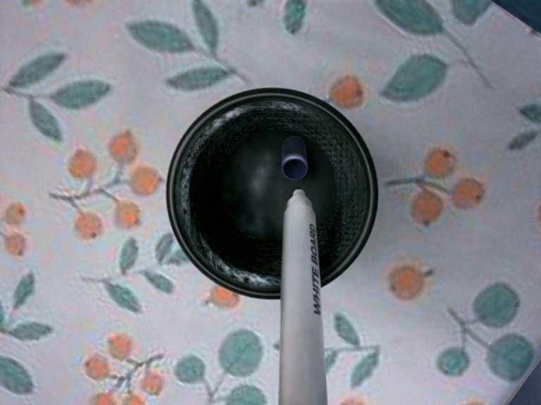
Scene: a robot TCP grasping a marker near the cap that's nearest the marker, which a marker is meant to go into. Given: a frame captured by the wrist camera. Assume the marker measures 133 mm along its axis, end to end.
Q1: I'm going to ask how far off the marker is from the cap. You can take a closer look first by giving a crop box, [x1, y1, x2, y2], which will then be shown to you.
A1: [250, 130, 350, 230]
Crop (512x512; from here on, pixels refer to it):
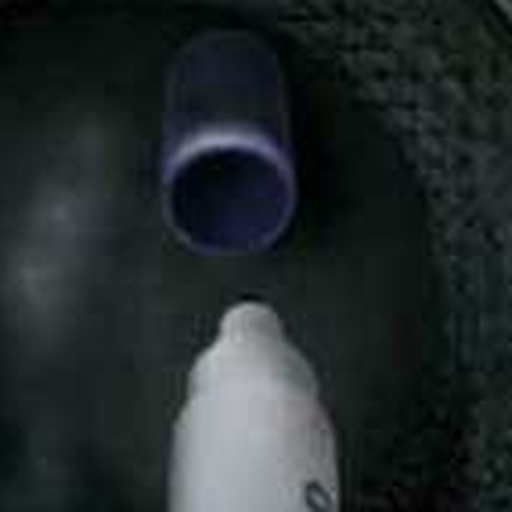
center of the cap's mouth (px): (228, 200)
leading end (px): (249, 298)
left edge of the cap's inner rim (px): (170, 203)
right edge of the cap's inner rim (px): (286, 198)
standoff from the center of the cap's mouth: 23.0 mm
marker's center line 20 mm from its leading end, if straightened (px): (255, 413)
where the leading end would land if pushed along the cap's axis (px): (244, 186)

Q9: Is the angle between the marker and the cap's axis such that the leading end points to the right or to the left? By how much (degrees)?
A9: 1° right

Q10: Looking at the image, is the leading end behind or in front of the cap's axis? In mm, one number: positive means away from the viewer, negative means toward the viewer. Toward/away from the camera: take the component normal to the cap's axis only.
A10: -1.8

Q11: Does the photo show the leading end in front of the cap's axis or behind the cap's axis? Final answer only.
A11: in front
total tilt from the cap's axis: 3°
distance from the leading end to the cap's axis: 2.7 mm
